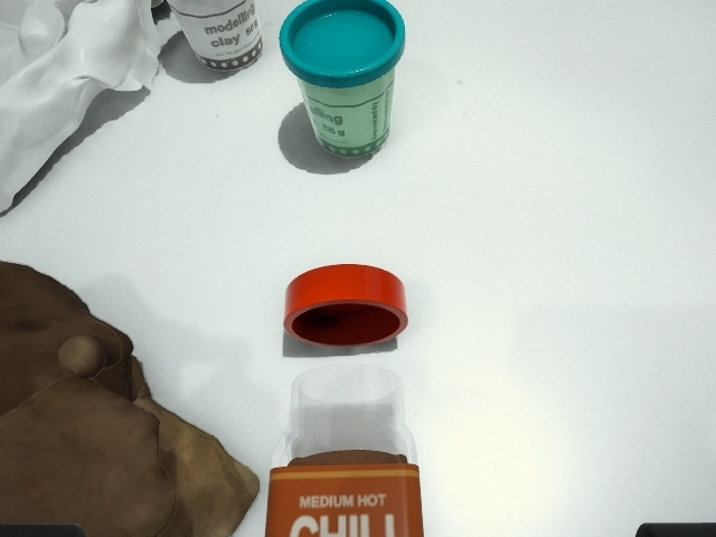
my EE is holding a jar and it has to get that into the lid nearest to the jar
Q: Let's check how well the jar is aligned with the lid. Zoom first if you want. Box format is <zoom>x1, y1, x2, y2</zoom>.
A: <zoom>200, 187, 550, 537</zoom>
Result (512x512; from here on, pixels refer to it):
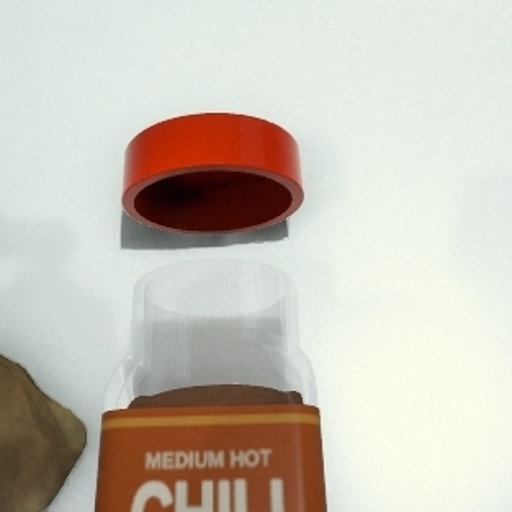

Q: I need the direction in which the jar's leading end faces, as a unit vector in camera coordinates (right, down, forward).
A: [-0.01, -0.83, 0.56]

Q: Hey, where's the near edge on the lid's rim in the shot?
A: (212,170)

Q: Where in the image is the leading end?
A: (215,290)

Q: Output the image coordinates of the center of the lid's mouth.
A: (213,203)

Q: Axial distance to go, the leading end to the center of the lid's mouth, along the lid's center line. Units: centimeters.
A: 2.07 cm

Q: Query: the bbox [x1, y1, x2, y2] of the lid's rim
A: [133, 170, 292, 230]

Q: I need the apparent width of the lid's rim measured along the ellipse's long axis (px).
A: 160

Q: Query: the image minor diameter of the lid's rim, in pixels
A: 59

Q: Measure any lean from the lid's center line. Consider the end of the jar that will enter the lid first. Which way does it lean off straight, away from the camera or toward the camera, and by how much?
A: Away from the camera, 6°

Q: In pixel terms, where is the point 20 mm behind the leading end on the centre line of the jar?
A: (215,378)

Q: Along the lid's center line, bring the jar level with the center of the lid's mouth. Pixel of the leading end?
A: (213,207)

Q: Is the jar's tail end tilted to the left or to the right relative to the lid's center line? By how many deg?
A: 1° left
